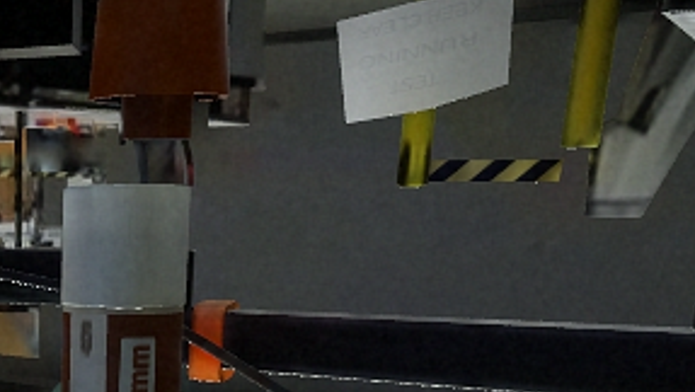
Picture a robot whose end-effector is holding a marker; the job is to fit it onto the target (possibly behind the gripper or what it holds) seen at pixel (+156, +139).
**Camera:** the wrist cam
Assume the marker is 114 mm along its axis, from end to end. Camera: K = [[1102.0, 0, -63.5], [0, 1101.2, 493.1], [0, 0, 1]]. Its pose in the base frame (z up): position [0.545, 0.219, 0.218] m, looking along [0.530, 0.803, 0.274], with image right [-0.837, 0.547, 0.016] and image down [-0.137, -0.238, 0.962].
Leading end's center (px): [126, 186]
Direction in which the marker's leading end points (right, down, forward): [-0.01, -0.97, -0.23]
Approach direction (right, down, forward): [-0.02, -0.96, -0.27]
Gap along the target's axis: 6 mm
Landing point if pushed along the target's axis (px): [127, 141]
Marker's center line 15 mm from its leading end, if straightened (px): [123, 293]

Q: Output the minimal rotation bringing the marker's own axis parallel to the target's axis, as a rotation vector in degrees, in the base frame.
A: [-3, 1, 0]

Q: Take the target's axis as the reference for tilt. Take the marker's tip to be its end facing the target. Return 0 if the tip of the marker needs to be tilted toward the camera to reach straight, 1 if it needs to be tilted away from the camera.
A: 0

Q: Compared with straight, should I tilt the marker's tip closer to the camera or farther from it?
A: Closer to the camera.

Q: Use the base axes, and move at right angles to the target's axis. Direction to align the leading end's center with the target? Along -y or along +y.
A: -y

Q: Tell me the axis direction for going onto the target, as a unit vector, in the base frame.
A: [0.00, 0.00, -1.00]

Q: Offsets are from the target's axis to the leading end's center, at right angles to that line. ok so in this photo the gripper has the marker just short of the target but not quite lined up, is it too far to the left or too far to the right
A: too far to the left

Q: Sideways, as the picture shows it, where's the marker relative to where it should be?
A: Too far left

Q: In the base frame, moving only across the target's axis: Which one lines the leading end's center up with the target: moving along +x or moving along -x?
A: -x
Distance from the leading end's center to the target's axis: 6 mm
